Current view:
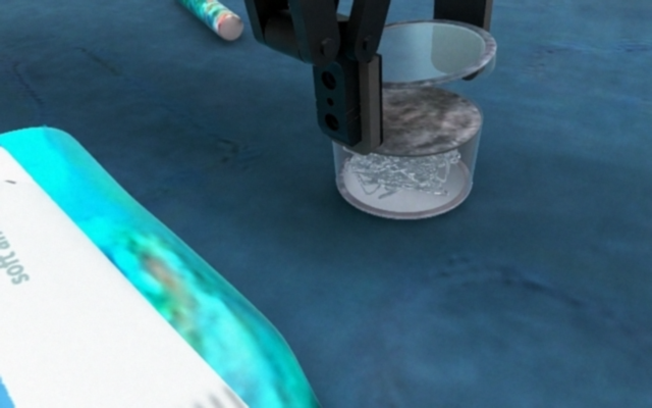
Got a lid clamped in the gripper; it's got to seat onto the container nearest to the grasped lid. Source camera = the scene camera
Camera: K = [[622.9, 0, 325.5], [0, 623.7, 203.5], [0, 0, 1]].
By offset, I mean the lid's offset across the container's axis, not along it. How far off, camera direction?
3.6 mm too far from the camera.
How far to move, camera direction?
3.6 mm toward the camera.
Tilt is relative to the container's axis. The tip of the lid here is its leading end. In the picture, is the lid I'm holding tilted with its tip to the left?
No
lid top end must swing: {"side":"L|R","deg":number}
{"side":"R","deg":5}
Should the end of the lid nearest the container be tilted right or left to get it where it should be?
left
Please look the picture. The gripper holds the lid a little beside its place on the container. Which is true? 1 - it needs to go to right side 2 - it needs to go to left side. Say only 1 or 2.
2
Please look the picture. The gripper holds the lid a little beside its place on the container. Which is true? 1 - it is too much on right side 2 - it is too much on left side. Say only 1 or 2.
1
